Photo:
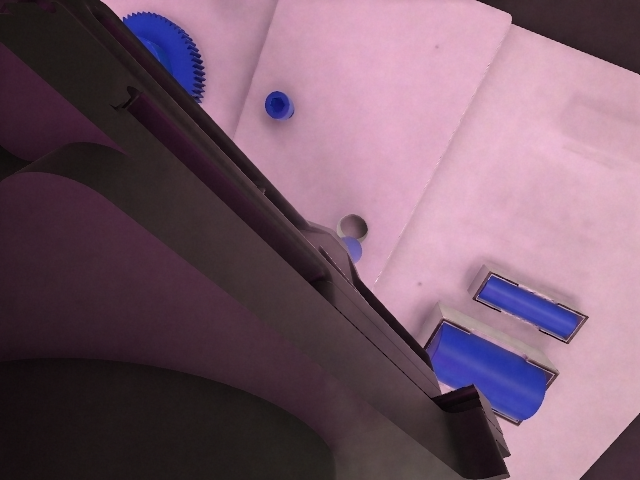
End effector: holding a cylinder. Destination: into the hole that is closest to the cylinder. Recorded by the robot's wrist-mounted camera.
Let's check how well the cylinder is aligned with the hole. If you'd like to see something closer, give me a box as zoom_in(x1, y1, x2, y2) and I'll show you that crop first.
zoom_in(300, 200, 400, 300)
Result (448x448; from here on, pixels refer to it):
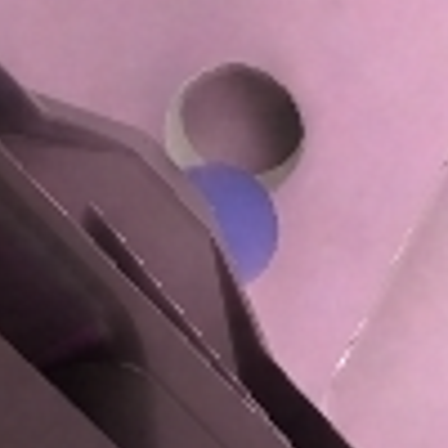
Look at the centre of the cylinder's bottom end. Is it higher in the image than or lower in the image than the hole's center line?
Lower
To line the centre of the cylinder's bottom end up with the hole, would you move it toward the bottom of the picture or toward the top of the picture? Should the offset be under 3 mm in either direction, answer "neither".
Up
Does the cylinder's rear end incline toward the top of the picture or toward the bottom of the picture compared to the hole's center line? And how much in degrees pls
Can't tell exactly from this view: probably between 40° up and 3° up. I'd look again from closer, or from another side.
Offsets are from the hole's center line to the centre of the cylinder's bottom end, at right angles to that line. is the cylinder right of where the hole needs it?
no
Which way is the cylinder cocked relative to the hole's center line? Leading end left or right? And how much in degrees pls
Unclear from this view: probably between 8° left and 29° right. I'd look again from closer, or from another side.
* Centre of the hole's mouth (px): [233, 133]
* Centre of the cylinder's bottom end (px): [215, 227]
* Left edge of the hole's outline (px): [165, 131]
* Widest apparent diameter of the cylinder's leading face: 131 px
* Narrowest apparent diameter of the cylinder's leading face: 125 px
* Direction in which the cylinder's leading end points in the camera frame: [0.36, -0.07, 0.93]
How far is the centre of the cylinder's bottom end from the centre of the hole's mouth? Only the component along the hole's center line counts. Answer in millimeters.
Unclear from nearly end-on: probably 1 to 20 mm. A look from the side would help.
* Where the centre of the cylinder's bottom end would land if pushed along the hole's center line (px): [219, 217]
